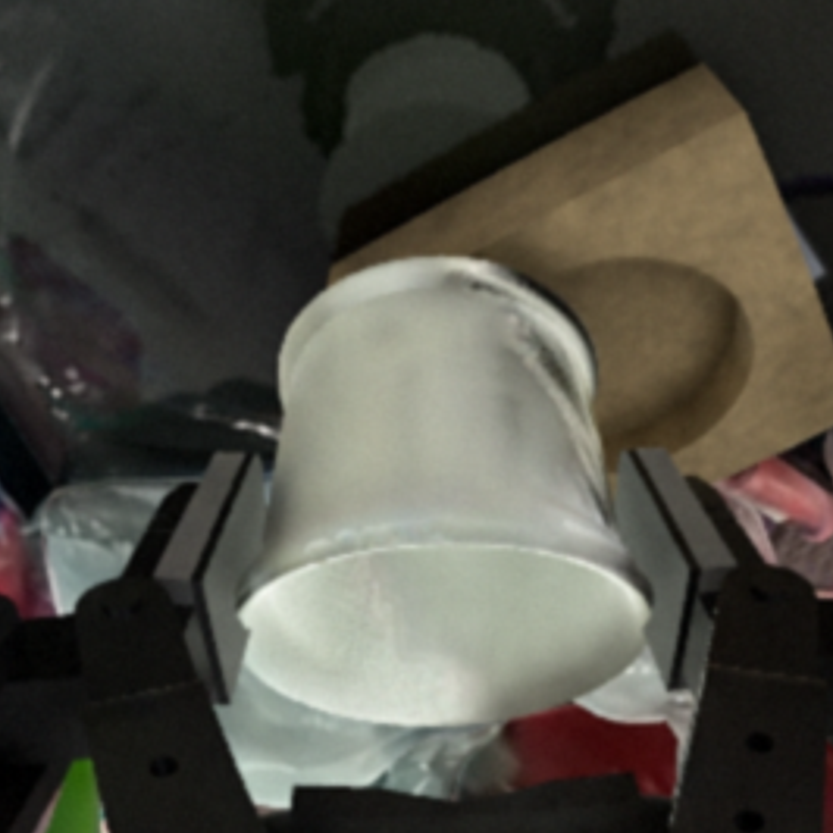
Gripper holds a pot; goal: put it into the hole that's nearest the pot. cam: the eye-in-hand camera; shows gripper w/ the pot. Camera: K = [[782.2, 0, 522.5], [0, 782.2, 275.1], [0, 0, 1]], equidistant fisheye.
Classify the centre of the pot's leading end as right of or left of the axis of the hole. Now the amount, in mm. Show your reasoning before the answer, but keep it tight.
Leading end at (438, 380), hole at (613, 379)
Gap along the axis ≈ 7.1 mm
Pushed straight in, it lands at (438, 357)
Its miss has a component of 170.2 px left
Scale that way ≈ 4.63 px/mm
Offset = 170.2 / 4.63 = 36.8 mm
Answer: 36.8 mm left

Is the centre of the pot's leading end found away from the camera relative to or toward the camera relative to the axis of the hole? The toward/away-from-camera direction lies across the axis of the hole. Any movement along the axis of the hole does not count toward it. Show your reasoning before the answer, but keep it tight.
Leading end at (438, 380), hole at (613, 379)
Gap along the axis ≈ 7.1 mm
Pushed straight in, it lands at (438, 357)
Its miss has a component of 48.1 px toward the camera
Scale that way ≈ 3.42 px/mm
Offset = 48.1 / 3.42 = 14.1 mm
Answer: toward
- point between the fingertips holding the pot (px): (440, 509)
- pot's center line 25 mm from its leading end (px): (439, 476)
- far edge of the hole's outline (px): (617, 473)
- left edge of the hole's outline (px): (466, 401)
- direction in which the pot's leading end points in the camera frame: [-0.08, -0.60, 0.80]
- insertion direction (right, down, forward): [-0.09, -0.57, 0.81]
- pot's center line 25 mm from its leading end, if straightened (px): (440, 473)
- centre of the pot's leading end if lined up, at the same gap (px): (619, 401)
